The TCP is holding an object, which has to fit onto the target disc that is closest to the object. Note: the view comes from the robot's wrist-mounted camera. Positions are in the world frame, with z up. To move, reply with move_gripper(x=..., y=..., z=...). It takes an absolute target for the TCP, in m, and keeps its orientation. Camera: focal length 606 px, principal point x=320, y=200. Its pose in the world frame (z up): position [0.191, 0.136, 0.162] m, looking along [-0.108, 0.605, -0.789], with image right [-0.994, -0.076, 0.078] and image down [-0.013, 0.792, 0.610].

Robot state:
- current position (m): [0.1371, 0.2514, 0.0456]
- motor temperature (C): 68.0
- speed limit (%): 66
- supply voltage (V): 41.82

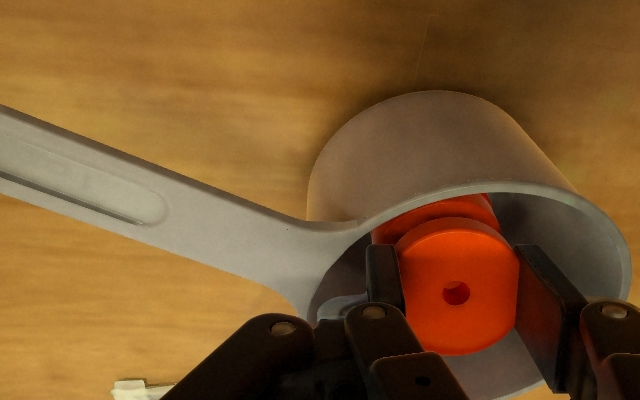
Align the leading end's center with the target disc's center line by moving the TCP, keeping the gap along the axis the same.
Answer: move_gripper(x=0.1372, y=0.2515, z=0.0456)
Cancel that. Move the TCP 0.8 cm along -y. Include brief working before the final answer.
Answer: Now at [0.1371, 0.2514, 0.0456]
Move by [0.0000, -0.0080, 0.0000]
x: 0.1371 + 0.0000 = 0.1371
y: 0.2514 - 0.0080 = 0.2434
z: 0.0456 + 0.0000 = 0.0456
Final answer: move_gripper(x=0.1371, y=0.2434, z=0.0456)
